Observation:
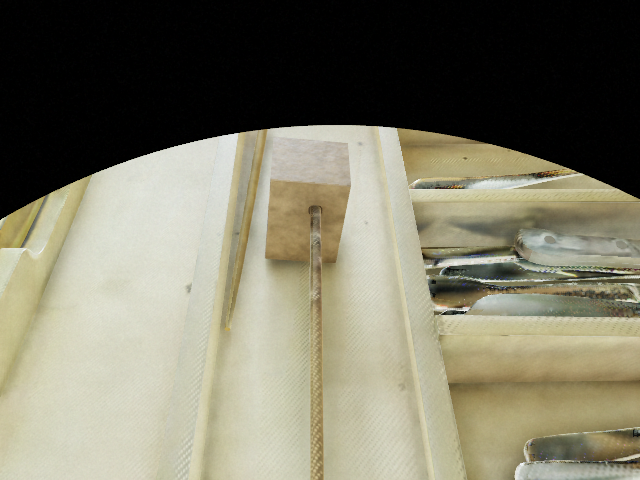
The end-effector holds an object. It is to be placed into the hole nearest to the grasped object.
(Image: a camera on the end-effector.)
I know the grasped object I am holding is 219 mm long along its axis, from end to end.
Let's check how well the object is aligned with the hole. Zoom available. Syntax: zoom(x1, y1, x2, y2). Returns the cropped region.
zoom(270, 160, 370, 260)
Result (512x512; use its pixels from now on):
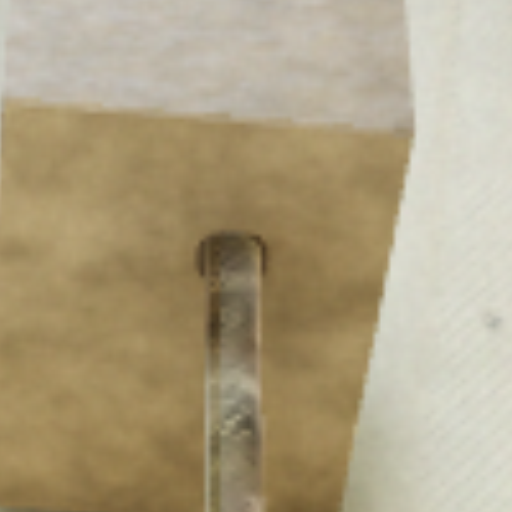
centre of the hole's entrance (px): (232, 258)
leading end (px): (232, 247)
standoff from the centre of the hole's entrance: 0.15 cm
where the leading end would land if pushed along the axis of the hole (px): (232, 237)
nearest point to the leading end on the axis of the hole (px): (232, 268)

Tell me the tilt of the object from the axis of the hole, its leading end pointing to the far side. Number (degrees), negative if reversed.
+0.7

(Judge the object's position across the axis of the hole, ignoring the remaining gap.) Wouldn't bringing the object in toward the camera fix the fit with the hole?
No

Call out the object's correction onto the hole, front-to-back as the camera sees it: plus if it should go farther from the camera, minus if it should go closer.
+2.8 mm
